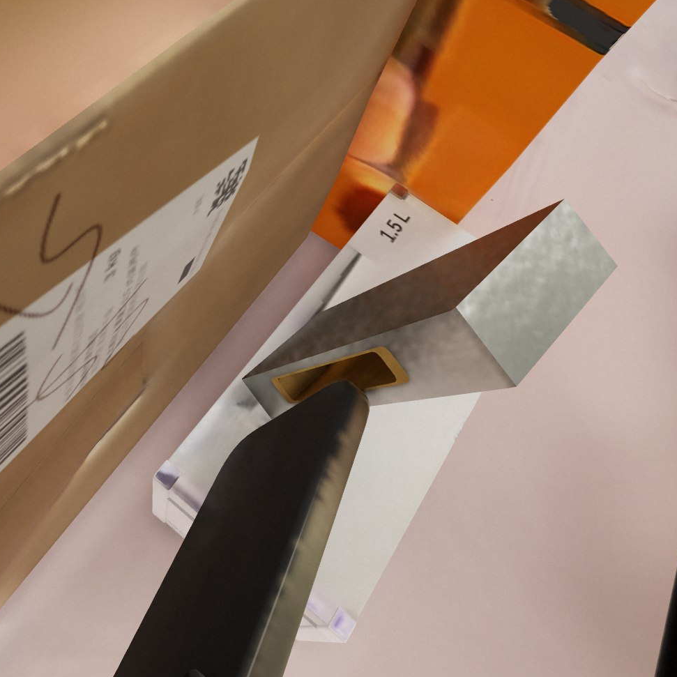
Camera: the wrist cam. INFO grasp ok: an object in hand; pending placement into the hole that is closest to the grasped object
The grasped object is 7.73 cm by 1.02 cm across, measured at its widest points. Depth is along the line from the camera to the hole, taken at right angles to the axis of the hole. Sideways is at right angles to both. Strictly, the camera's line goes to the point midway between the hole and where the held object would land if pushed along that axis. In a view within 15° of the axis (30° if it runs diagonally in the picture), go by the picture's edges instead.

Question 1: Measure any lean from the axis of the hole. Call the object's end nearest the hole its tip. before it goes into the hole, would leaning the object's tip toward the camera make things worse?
no

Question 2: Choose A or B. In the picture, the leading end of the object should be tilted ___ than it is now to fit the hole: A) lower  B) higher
A

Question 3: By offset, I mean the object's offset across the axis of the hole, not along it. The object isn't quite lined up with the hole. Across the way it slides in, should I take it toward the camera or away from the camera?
toward

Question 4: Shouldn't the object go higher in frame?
Yes
